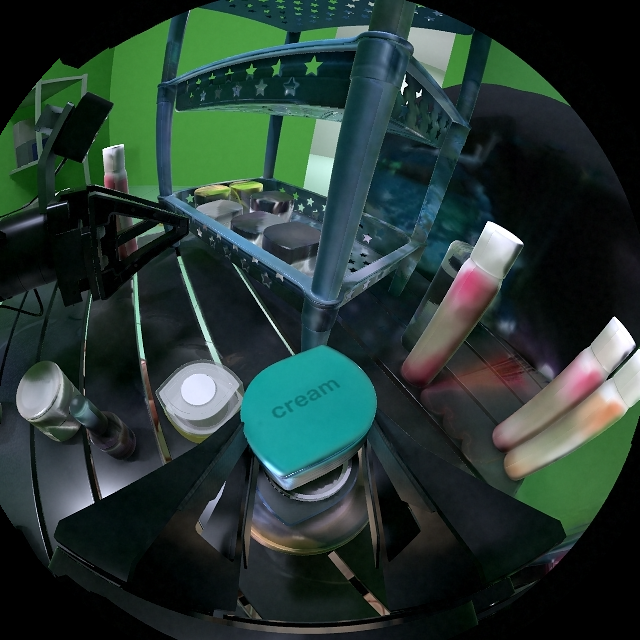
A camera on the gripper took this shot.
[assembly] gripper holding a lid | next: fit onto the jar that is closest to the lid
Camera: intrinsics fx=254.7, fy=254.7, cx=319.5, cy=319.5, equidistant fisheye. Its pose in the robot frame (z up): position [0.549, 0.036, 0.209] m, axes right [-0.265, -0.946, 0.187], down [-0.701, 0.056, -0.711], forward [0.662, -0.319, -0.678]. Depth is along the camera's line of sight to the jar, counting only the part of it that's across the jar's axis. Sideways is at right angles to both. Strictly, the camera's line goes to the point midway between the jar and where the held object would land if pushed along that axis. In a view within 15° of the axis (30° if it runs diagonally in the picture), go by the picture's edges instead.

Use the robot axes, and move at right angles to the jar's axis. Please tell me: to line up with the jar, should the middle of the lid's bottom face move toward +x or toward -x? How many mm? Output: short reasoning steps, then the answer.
Move to the right ≈ 6.1 mm, along [-0.61, -0.79, 0.00]
Move away from the viewer ≈ -12.1 mm, along [0.79, -0.61, 0.00]
x: 6.1 × -0.61 + -12.1 × 0.79 = -13.3 mm
Final answer: 13.3 mm -x

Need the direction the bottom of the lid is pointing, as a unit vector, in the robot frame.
[-0.18, -0.14, -0.97]

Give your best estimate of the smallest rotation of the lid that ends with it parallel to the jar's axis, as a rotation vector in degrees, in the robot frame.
[8, -10, 0]

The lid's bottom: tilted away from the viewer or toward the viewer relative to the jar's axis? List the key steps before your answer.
Bottom at [309, 419]
10 mm back along its center line: [308, 405]
If it were straight, that would be at [313, 409]
The difference has a component of 1.3 px away from the viewer
At about 2.37 px/mm, that's 1.3 / 2.37 = 0.5 mm
Its upper end leans asin(0.5 / 10) = 3° that way, so its bottom points toward the viewer
Final answer: Toward

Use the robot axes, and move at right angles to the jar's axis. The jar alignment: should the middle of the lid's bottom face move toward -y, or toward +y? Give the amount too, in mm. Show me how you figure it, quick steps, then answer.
Move to the right ≈ 6.1 mm, along [-0.61, -0.79, 0.00]
Move away from the viewer ≈ -12.1 mm, along [0.79, -0.61, 0.00]
y: 6.1 × -0.79 + -12.1 × -0.61 = 2.6 mm
Final answer: 2.6 mm +y

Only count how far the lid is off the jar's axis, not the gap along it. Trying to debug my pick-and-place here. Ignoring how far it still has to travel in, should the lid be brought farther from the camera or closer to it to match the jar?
Closer

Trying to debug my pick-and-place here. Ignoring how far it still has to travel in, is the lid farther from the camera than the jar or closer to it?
Farther

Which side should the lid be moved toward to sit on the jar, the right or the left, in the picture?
right

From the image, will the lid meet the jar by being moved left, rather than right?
No

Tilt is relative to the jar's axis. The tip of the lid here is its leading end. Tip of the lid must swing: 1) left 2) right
1

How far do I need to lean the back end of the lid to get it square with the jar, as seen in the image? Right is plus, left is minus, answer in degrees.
13°

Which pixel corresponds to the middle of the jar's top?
[309, 456]

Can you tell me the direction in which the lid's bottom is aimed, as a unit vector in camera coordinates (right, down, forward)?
[0.00, 0.81, 0.59]

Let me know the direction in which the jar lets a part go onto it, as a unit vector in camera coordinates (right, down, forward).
[-0.19, 0.71, 0.68]

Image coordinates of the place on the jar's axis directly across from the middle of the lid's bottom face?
[311, 451]

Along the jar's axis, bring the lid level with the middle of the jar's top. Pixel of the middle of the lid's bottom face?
[306, 425]
